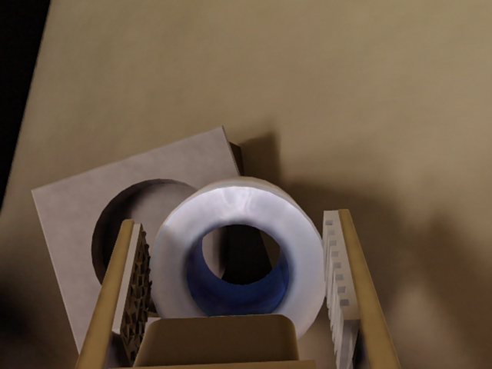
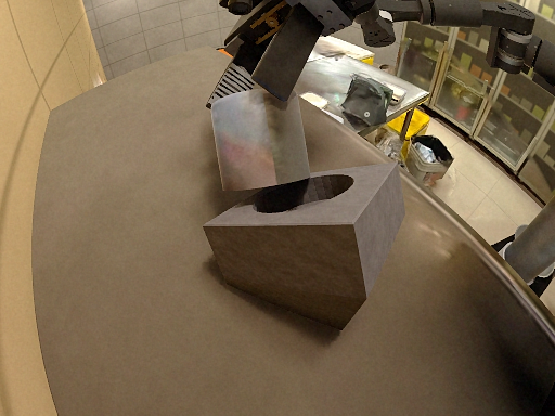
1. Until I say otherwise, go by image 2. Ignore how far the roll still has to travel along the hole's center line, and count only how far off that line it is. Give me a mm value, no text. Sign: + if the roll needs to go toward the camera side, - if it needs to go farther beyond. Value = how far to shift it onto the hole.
28

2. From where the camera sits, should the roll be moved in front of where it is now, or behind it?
in front

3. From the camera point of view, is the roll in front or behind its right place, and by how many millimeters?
Behind, 28 mm

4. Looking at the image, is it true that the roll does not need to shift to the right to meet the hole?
No

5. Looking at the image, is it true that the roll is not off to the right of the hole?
Yes

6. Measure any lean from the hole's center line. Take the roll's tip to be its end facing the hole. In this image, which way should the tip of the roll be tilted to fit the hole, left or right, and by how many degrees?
Right, 8 degrees

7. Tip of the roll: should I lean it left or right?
Right.

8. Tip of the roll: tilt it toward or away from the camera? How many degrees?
Away, 6°

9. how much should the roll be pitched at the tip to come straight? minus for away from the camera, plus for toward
-6°
